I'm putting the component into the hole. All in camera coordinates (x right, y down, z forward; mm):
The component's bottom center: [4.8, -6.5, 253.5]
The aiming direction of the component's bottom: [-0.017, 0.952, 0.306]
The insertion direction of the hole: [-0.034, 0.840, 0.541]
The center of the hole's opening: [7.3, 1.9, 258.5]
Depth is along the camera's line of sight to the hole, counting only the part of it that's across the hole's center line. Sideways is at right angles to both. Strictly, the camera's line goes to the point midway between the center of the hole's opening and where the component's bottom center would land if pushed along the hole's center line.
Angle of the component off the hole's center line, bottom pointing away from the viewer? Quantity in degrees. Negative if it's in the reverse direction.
-15

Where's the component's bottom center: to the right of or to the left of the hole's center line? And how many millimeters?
left, 2.8 mm

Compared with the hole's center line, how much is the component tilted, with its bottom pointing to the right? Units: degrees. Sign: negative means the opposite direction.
2
